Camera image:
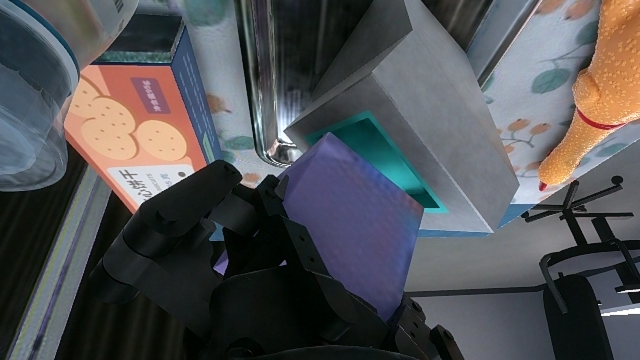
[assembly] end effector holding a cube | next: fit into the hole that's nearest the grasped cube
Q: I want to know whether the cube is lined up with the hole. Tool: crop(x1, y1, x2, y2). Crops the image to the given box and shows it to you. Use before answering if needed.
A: crop(230, 30, 480, 280)
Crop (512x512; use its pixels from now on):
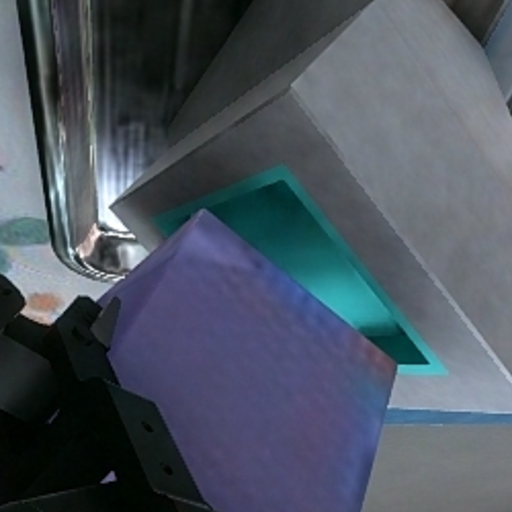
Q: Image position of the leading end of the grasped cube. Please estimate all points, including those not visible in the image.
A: [228, 332]
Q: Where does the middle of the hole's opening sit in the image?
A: [282, 287]
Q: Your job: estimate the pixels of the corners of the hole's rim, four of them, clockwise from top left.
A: [162, 225], [275, 169], [431, 364], [287, 368]
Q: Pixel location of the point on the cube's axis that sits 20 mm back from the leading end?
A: [204, 383]
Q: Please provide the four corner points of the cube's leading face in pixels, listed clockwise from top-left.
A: [193, 196], [400, 363], [253, 429], [88, 307]
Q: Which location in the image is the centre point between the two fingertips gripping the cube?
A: [195, 403]
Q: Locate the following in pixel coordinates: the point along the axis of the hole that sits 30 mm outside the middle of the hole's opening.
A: [227, 354]
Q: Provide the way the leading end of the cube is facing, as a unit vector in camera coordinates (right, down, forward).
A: [0.38, -0.69, 0.61]
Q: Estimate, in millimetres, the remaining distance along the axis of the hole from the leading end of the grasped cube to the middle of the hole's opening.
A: 25.7 mm
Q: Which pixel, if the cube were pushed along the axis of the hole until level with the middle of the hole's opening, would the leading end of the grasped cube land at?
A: [276, 275]
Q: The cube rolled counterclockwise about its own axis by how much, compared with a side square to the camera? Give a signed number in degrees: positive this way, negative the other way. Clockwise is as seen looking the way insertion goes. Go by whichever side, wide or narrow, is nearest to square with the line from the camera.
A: -19
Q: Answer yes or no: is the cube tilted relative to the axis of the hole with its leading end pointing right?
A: no
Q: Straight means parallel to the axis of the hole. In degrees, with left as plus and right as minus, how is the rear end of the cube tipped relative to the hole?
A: -11°
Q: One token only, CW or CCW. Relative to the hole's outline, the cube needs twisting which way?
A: CW
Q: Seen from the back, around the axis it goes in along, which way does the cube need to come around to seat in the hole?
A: Clockwise
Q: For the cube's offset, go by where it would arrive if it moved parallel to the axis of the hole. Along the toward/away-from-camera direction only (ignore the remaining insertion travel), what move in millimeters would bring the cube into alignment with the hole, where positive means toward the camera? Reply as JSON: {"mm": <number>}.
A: {"mm": -3.7}
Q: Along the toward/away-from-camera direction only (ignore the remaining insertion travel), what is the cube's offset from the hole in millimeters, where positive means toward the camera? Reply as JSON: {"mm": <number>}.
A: {"mm": 3.7}
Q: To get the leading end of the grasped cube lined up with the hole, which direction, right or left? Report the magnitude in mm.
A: 3.9 mm right
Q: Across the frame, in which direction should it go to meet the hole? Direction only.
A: right
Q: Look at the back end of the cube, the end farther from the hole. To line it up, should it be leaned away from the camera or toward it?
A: Away
